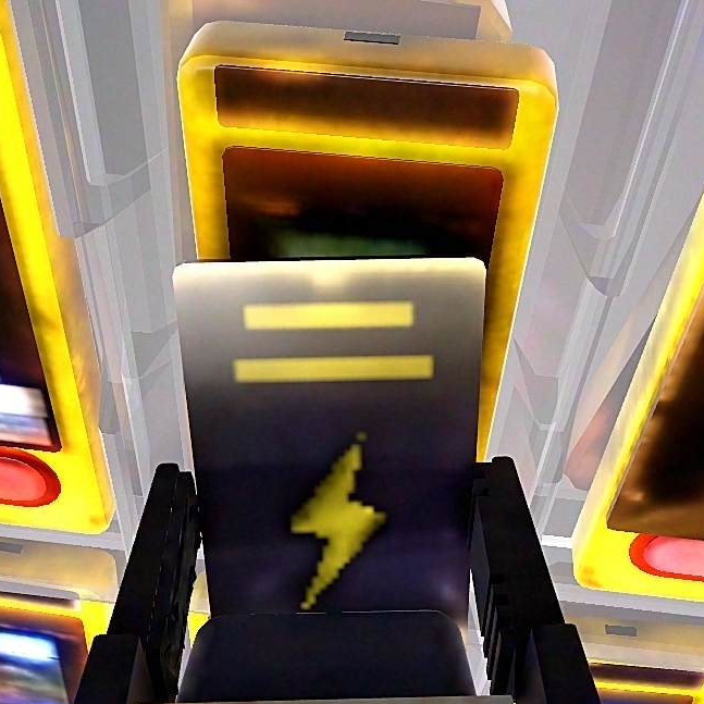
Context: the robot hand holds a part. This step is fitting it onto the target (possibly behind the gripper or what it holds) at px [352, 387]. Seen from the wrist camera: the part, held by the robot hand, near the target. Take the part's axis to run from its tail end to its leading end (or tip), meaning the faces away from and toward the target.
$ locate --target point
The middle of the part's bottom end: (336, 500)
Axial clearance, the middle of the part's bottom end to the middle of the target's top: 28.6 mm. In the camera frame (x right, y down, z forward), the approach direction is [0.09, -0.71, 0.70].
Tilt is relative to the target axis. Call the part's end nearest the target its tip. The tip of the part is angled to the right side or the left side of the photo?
It is angled to the left side.
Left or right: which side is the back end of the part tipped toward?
Right
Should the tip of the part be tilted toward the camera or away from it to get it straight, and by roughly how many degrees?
Toward the camera, 19°
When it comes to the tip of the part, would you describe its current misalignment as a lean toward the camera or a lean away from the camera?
Away
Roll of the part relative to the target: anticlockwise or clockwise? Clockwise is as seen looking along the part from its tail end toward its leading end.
anticlockwise
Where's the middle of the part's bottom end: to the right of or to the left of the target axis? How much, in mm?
0.1 mm right
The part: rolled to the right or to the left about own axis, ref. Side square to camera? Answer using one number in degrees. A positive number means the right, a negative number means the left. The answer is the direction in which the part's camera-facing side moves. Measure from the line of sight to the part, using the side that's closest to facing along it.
-2
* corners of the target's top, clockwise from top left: (171, 51), (565, 83), (459, 587), (228, 563)
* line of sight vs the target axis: 44°
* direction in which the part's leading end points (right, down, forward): [-0.02, -0.45, 0.89]
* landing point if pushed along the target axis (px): (352, 389)
